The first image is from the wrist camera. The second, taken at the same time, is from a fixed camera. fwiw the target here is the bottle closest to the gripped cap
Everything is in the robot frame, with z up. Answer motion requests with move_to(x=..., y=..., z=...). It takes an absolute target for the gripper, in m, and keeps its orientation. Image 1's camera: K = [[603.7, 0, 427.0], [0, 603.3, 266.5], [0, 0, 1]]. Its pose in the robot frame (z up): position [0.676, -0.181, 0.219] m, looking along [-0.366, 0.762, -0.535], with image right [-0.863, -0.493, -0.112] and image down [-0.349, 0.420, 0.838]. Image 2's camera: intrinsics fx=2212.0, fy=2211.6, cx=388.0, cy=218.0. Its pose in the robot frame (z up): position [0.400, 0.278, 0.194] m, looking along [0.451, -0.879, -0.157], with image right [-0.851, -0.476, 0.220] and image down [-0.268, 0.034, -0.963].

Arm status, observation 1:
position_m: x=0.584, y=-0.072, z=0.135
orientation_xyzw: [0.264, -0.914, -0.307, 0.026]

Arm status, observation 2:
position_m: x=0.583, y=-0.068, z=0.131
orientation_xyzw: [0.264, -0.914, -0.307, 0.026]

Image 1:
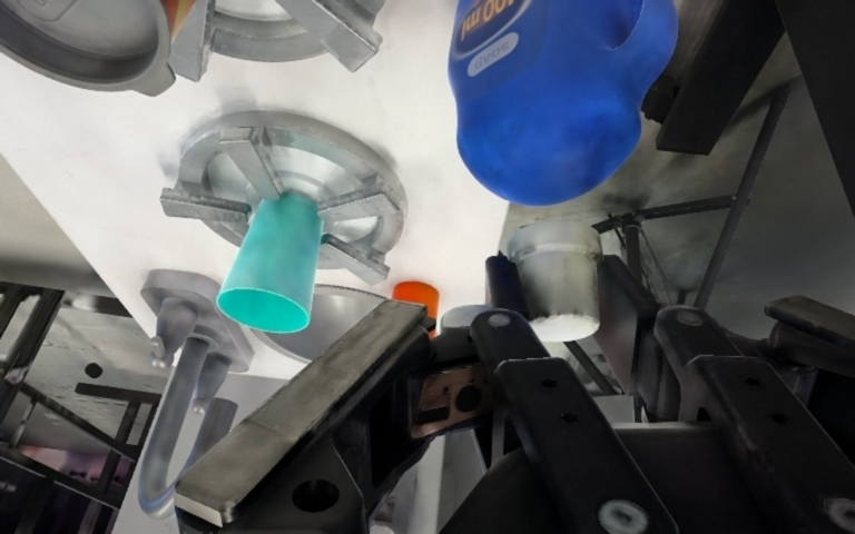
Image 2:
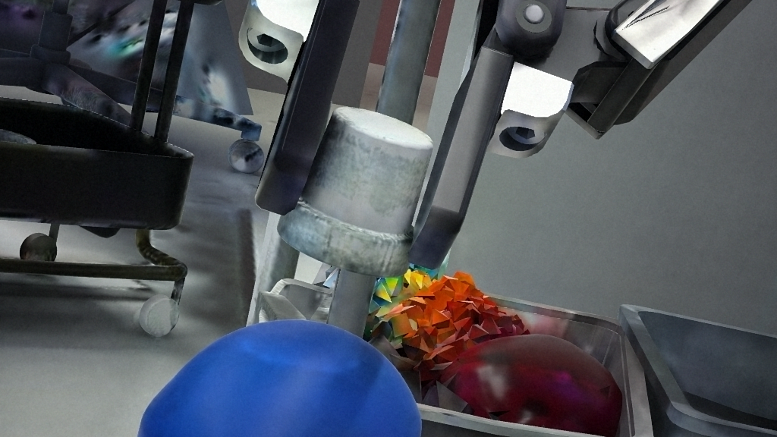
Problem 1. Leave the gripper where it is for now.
move_to(x=0.583, y=-0.068, z=0.131)
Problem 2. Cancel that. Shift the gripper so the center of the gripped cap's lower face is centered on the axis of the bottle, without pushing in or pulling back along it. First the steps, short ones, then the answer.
Now at x=0.583, y=-0.068, z=0.131
Move by x=0.003, y=-0.004, z=0.000
x: 0.583 + 0.003 = 0.586
y: -0.068 - 0.004 = -0.072
z: 0.131 + 0.000 = 0.131
Answer: move_to(x=0.586, y=-0.072, z=0.131)
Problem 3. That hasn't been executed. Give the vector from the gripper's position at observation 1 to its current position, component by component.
x=-0.001, y=0.004, z=-0.004
